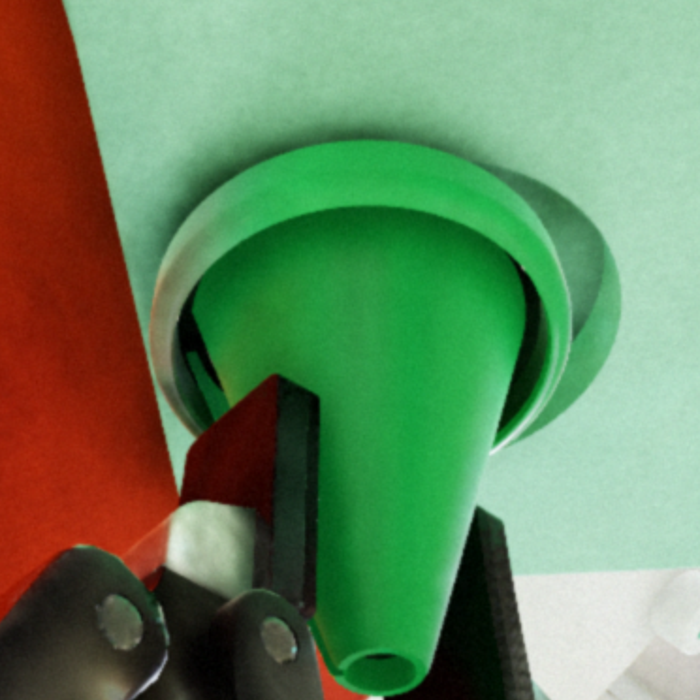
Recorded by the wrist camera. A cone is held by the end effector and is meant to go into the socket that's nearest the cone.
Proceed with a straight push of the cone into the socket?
Not yet. Shift the cone 0.0100 m right and 0.0089 m farther from the camera. Then guide it straight in.

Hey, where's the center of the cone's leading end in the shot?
(356, 319)

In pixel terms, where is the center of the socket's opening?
(415, 334)

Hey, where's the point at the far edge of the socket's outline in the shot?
(427, 467)

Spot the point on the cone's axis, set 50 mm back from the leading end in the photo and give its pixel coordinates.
(372, 549)

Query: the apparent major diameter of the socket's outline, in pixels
410 px

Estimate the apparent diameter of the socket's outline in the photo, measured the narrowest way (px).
306 px

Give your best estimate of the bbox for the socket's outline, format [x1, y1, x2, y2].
[215, 158, 621, 469]

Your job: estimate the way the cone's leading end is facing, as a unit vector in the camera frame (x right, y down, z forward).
[0.02, -0.68, 0.73]

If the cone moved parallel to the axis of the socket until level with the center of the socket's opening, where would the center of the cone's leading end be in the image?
(354, 303)
